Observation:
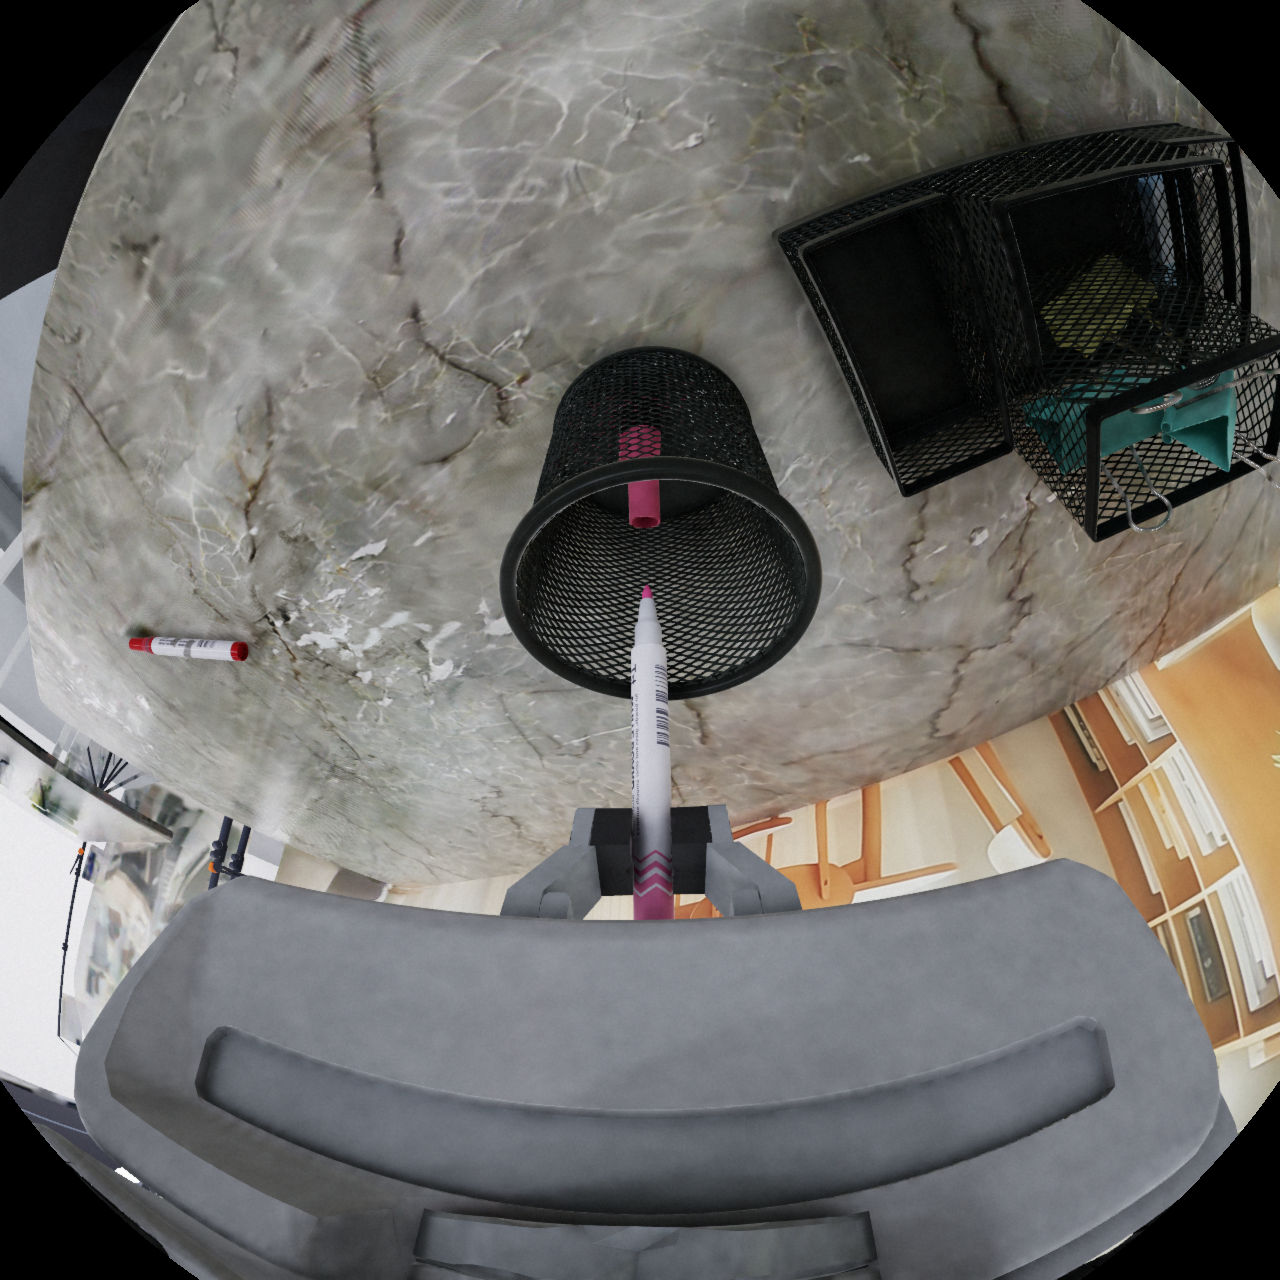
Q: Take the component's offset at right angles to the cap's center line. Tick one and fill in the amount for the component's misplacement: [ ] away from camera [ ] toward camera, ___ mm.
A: Toward camera, 1.5 mm

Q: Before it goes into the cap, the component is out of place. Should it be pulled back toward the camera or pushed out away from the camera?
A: Pushed out

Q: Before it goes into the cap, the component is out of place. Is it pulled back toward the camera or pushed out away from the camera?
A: Pulled back

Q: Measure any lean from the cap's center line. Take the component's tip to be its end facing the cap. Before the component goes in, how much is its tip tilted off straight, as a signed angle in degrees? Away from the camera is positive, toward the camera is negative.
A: +17°
